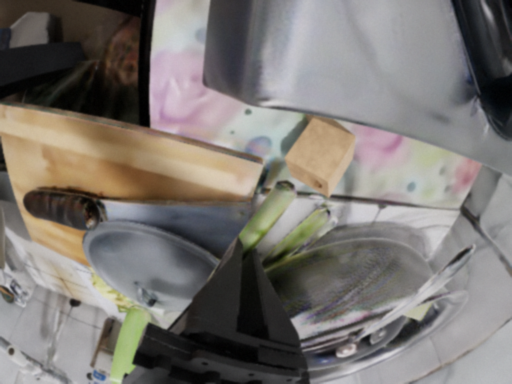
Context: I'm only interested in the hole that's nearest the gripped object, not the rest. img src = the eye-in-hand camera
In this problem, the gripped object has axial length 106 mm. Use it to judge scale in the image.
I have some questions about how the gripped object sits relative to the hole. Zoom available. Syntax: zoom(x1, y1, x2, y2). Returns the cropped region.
zoom(230, 120, 380, 270)
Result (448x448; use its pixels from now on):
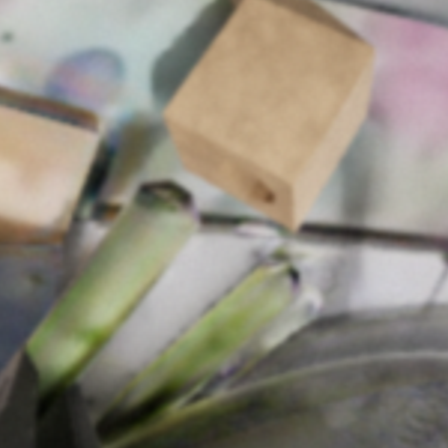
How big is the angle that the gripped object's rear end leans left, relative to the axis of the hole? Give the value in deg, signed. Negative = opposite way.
+1
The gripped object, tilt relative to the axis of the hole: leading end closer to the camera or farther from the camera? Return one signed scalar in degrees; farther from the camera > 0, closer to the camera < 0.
-15
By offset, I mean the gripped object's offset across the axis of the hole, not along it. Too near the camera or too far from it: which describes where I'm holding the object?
Too near the camera.
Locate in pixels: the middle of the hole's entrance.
[245, 181]
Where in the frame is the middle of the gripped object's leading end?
[182, 187]
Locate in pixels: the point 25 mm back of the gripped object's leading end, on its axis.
[116, 279]
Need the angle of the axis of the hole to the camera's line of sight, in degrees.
73
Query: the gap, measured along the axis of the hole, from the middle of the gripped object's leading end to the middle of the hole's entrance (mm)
11.8
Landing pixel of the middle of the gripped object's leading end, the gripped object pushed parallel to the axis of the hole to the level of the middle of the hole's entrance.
[212, 144]
